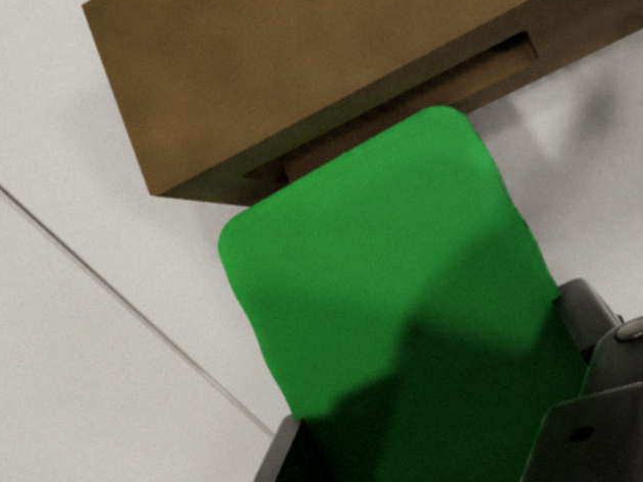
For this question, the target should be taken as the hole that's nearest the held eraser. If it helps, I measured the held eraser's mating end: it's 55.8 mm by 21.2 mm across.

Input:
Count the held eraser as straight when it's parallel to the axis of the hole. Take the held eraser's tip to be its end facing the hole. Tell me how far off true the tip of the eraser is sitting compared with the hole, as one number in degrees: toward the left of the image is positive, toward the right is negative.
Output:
5°
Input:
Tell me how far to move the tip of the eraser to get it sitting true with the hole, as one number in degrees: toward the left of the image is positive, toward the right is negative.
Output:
-5°
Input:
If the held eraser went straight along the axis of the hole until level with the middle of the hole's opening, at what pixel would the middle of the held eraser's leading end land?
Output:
(332, 158)
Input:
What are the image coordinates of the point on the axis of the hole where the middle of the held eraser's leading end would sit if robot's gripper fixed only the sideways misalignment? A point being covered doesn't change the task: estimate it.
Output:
(395, 130)
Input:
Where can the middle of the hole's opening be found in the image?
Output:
(390, 118)
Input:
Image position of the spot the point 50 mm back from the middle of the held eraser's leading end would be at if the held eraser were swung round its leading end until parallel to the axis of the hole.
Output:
(433, 405)
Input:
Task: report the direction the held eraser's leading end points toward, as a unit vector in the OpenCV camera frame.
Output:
[-0.43, -0.88, 0.18]
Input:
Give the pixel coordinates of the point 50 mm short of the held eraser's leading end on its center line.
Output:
(452, 397)
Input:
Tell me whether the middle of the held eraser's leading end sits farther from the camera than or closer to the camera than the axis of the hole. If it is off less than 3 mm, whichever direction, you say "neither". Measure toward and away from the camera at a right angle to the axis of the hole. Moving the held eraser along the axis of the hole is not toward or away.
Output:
Farther
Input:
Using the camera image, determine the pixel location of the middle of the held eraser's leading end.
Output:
(337, 170)
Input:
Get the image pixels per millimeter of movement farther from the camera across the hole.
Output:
1.4
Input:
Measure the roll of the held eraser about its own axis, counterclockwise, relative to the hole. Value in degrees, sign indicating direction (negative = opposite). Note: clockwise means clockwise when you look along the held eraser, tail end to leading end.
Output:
-5
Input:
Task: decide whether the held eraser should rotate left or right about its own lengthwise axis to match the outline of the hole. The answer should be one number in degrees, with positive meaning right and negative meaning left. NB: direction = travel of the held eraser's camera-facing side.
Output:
-5
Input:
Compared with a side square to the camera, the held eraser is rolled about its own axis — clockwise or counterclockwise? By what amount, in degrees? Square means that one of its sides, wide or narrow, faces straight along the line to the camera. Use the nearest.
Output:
Counterclockwise, 10°
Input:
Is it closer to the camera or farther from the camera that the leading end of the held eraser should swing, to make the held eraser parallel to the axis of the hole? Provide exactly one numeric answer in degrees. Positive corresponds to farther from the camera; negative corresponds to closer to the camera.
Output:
-1
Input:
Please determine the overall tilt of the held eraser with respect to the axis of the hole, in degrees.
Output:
5°
